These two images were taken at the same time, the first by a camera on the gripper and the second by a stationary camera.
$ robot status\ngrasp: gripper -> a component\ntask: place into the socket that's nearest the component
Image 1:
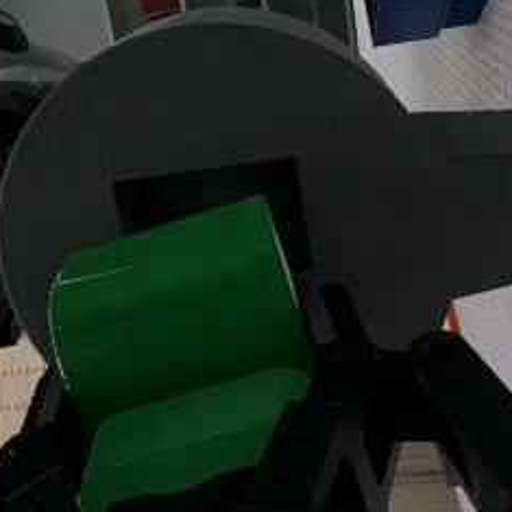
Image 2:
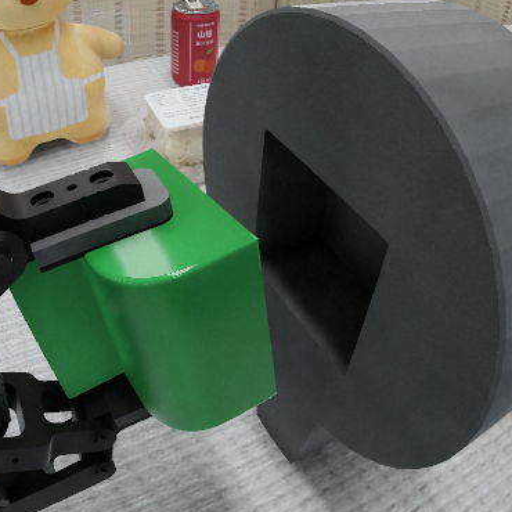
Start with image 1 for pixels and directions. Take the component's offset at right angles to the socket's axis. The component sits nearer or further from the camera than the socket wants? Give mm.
Further, 6 mm.
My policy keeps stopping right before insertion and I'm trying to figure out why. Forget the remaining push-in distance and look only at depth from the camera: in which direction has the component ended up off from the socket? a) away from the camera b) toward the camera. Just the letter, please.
a
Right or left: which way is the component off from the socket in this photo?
It's off to the left.
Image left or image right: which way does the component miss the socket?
Image left
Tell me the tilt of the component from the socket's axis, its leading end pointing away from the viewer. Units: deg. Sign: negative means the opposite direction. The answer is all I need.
+5.1
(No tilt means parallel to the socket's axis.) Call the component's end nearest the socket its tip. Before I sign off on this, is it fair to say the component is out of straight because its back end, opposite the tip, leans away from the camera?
No
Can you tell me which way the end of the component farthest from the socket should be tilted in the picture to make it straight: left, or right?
Left
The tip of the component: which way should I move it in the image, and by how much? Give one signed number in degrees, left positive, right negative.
-3.6°
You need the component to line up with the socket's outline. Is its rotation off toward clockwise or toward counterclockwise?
It's off toward counterclockwise.
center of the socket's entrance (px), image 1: (217, 255)
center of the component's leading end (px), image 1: (197, 318)
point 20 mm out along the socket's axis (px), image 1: (211, 283)
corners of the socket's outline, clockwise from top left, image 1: (110, 181), (295, 156), (322, 329), (146, 345)
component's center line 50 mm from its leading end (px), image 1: (189, 416)
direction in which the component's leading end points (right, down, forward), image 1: [0.05, -0.17, 0.98]
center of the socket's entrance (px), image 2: (306, 255)
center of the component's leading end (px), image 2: (211, 270)
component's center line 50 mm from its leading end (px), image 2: (66, 341)
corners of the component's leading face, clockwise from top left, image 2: (150, 146), (258, 237), (277, 395), (184, 289)
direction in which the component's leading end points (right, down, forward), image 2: [0.82, -0.40, 0.41]
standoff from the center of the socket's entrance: 34 mm
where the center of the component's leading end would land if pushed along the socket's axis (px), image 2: (300, 238)
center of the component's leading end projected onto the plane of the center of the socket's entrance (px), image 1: (207, 268)
